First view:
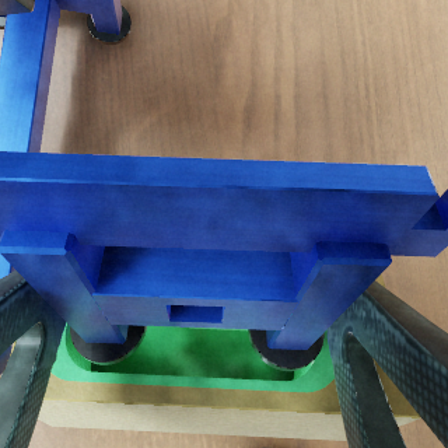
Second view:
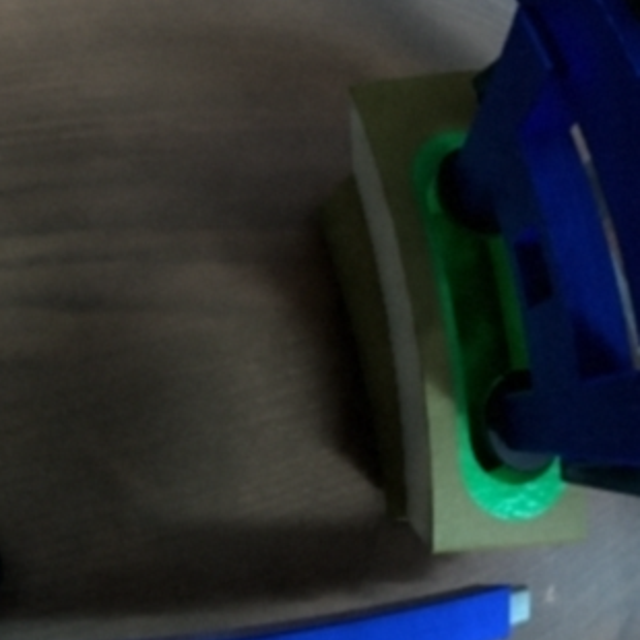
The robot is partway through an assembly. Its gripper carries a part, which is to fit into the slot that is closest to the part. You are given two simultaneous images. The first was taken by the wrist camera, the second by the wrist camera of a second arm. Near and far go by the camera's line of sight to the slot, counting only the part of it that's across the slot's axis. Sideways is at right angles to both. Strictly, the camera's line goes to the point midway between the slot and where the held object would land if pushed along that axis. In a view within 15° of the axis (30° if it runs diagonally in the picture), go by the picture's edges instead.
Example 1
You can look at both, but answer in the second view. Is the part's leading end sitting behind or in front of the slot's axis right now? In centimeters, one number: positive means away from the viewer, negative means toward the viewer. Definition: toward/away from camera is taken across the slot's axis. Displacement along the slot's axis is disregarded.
0.10
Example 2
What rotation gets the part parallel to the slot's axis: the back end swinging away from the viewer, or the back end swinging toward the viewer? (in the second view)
Toward
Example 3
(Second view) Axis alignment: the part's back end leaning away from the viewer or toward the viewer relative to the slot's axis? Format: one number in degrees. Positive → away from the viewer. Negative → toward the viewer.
3
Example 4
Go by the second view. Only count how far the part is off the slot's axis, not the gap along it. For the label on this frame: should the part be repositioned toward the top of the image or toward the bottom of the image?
Bottom
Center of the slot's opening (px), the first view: (191, 330)
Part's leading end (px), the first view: (197, 327)
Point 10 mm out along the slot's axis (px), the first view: (191, 319)
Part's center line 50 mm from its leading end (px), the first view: (196, 259)
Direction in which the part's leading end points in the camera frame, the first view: [-0.02, 0.62, 0.78]
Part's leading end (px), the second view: (504, 303)
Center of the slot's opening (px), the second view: (501, 315)
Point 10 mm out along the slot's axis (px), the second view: (512, 306)
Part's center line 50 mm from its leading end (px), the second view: (595, 239)
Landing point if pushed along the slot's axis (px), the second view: (500, 307)
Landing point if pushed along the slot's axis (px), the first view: (197, 331)
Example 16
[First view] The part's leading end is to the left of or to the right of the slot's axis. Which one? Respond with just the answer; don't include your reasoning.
Right
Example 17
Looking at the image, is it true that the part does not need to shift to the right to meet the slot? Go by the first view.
Yes
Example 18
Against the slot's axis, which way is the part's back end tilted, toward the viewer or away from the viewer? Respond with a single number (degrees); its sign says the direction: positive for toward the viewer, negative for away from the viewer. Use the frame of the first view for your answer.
3
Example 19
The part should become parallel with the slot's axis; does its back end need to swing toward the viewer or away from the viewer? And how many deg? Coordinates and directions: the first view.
Away, 3 deg
